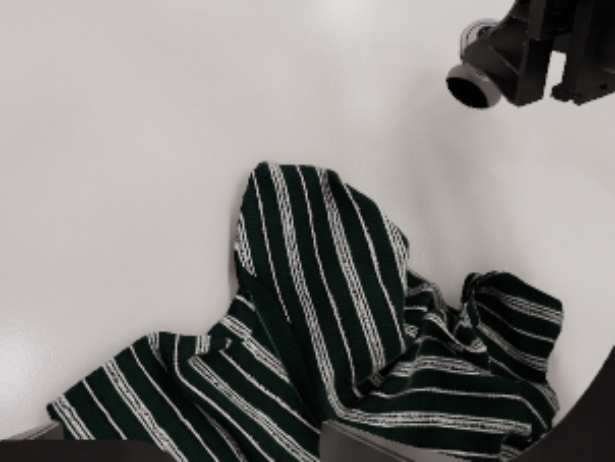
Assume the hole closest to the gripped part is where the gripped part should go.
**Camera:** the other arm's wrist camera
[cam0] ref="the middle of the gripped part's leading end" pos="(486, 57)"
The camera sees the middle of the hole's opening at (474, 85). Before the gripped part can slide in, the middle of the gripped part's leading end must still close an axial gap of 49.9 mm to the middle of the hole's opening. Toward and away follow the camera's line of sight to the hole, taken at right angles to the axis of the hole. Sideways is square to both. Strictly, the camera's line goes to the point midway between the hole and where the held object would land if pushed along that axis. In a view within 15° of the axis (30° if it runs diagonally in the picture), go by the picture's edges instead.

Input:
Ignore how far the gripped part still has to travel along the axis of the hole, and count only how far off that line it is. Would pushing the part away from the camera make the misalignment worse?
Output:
No
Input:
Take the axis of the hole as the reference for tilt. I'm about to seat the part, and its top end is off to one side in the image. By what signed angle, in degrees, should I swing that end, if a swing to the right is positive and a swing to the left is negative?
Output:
-7°
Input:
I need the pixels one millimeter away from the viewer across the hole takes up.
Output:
0.8
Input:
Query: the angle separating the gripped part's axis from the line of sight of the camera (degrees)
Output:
43°
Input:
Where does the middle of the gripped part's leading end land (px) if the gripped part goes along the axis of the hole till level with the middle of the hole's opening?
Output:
(457, 88)
